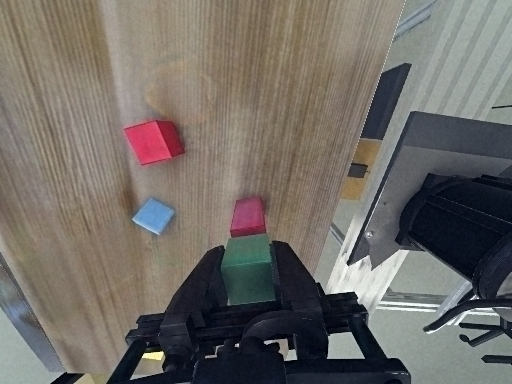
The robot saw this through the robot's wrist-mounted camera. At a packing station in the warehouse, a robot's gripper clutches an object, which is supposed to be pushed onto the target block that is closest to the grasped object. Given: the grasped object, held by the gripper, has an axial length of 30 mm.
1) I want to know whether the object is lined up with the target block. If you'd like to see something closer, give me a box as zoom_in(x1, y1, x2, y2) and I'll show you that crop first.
zoom_in(180, 180, 310, 310)
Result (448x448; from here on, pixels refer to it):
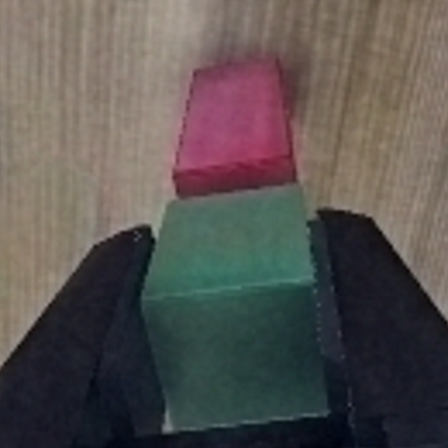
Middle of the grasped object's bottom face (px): (244,247)
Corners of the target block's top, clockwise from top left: (169,175), (295,157), (310,257), (194,273)
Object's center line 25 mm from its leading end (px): (241,338)
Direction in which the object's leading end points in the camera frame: [-0.01, -0.29, 0.96]
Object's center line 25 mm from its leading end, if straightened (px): (244,347)
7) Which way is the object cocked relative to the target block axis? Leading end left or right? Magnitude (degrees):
Right, 1°
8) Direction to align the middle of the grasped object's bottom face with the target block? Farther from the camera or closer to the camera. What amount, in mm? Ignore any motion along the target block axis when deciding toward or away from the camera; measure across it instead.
Farther, 1 mm
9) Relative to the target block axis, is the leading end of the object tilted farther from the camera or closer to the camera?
Farther
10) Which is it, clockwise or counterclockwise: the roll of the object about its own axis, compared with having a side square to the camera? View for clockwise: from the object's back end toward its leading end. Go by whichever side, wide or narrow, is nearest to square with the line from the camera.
Counterclockwise
